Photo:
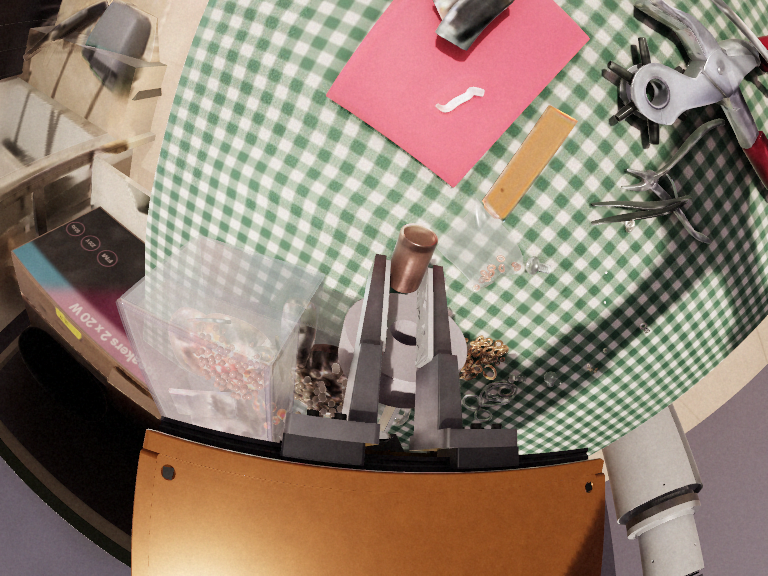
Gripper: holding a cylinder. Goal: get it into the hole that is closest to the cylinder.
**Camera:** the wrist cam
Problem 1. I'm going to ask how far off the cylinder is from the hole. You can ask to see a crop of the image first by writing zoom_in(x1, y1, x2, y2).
zoom_in(280, 230, 480, 430)
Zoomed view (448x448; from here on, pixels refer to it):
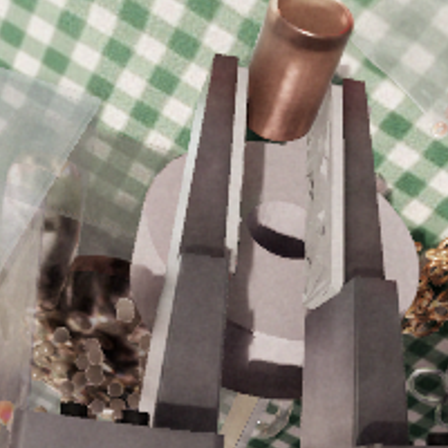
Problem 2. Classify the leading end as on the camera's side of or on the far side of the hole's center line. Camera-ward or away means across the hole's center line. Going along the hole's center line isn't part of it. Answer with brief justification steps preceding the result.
Leading end at (273, 115), hole at (286, 229)
Gap along the axis ≈ 29.8 mm
Pushed straight in, it lands at (236, 227)
Its miss has a component of 15.1 px towards the camera
Scale that way ≈ 3.02 px/mm
Offset = 15.1 / 3.02 = 5.0 mm
So: camera's side
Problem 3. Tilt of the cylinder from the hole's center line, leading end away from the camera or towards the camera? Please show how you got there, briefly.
Leading end at (273, 115)
20 mm back along its center line: (303, 35)
If it were straight, that would be at (303, 25)
The difference has a component of 7.9 px towards the camera
At about 2.46 px/mm, that's 7.9 / 2.46 = 3.2 mm
Its rear end leans asin(3.2 / 20) = 9° that way, so its leading end points away from the camera
So: away
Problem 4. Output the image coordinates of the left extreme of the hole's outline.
(247, 215)
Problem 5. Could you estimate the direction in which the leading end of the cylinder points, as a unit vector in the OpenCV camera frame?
[-0.22, 0.69, 0.69]
